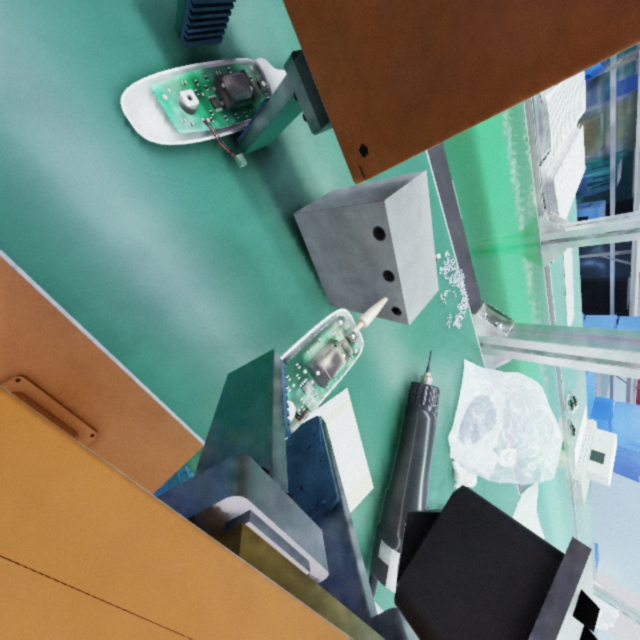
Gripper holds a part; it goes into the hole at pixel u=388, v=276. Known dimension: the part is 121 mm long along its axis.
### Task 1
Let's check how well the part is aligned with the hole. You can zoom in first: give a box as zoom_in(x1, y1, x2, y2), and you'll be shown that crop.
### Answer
zoom_in(340, 250, 440, 350)
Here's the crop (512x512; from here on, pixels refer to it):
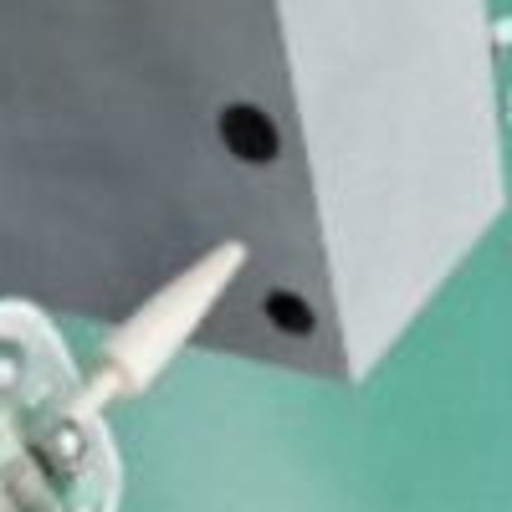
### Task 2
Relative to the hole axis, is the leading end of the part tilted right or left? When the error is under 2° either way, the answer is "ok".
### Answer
ok
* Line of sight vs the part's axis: 50°
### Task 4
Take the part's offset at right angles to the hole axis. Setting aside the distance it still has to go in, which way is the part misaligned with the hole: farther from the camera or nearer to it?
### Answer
Farther
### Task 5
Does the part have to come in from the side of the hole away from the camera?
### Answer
Yes
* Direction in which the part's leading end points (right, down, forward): [0.66, -0.61, 0.44]
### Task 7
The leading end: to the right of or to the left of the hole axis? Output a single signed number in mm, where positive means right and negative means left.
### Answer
8.4
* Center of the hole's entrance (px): (248, 134)
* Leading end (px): (234, 250)
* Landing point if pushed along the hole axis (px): (266, 215)
